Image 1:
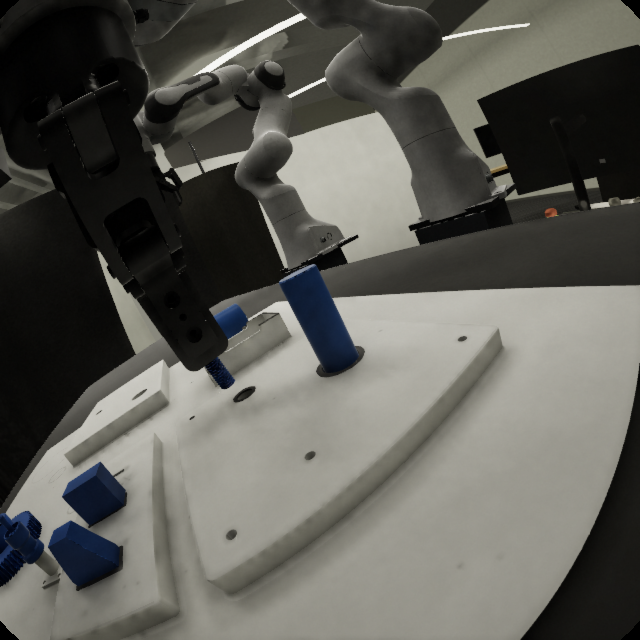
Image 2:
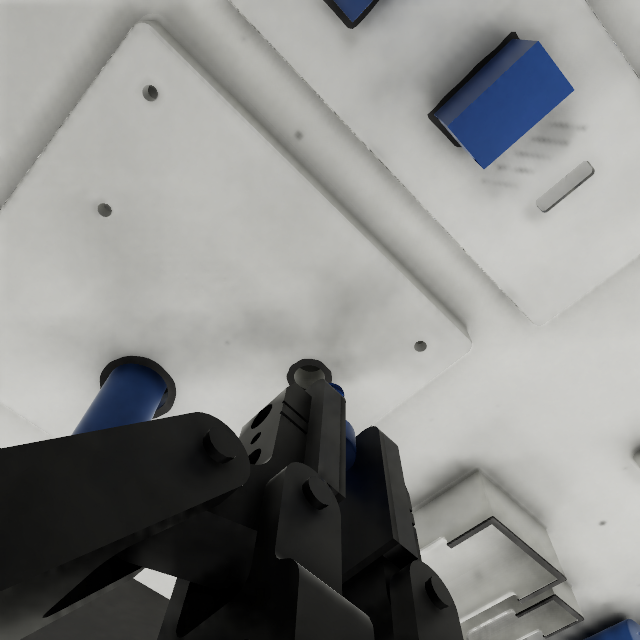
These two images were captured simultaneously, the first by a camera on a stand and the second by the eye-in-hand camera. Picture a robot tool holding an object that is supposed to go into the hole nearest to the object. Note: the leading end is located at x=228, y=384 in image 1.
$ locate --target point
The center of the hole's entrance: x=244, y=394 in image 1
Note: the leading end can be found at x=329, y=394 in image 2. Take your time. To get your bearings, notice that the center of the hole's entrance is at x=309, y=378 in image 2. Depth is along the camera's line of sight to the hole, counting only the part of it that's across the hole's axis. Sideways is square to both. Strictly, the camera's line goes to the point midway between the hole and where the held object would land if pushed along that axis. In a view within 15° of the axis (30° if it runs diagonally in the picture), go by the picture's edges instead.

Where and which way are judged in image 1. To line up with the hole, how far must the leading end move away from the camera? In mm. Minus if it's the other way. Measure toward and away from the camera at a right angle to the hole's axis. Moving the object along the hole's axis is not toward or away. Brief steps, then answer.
Image 1: leading end at x=228, y=384, hole at x=244, y=394
Image 2: leading end at x=329, y=394, hole at x=309, y=378
Let g be the gap along the axis, d the offset away from image 1's camera, and s the offset to the right in image 1
s ≈ -4.0 mm
In image 1 it looks 7.9 mm out along the axis: 0.94 g + 0.35 d + 0.01 s = 7.9
In image 2 it looks 5.8 mm across the axis (right is positive): 0.72 d - 0.69 s = 5.8
Solving: g = 6.9 mm, d = 4.2 mm
Answer: -4.2

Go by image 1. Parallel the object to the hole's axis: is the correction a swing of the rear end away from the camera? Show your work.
Leading end at x=228, y=384
10 mm back along its center line: x=216, y=368
If it were straight, that would be at x=217, y=367
The difference has a component of 0.4 px towards the camera
At about 0.5 px/mm, that's 0.4 / 0.5 = 0.8 mm
Its rear end leans asin(0.8 / 10) = 5° that way, so its leading end points away from the camera
Answer: yes

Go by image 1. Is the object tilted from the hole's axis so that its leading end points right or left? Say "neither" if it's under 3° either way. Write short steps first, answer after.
Leading end at x=228, y=384
10 mm back along its center line: x=216, y=368
If it were straight, that would be at x=217, y=367
The difference has a component of 1.6 px left
At about 2.1 px/mm, that's 1.6 / 2.1 = 0.8 mm
Its rear end leans asin(0.8 / 10) = 5° that way, so its leading end points right
Answer: right

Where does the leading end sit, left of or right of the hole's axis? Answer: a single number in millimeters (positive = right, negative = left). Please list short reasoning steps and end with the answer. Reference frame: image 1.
Leading end at x=228, y=384, hole at x=244, y=394
Gap along the axis ≈ 6.9 mm
Pushed straight in, it lands at x=235, y=395
Its miss has a component of 8.1 px left
Scale that way ≈ 2.05 px/mm
Offset = 8.1 / 2.05 = 4.0 mm
Answer: -4.0

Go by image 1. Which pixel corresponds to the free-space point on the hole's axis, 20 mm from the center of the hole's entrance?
x=222, y=358

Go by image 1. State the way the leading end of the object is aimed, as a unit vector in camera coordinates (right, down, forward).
[0.45, 0.81, 0.37]

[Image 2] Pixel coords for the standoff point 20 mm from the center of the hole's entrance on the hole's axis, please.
x=306, y=423

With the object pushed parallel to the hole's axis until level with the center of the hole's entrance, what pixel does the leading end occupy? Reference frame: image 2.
x=329, y=380

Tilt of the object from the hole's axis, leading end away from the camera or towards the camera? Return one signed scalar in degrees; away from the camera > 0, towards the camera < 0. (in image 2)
7

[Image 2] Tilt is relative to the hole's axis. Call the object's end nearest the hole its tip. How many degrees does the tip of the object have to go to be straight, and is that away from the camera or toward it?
7°, toward the camera
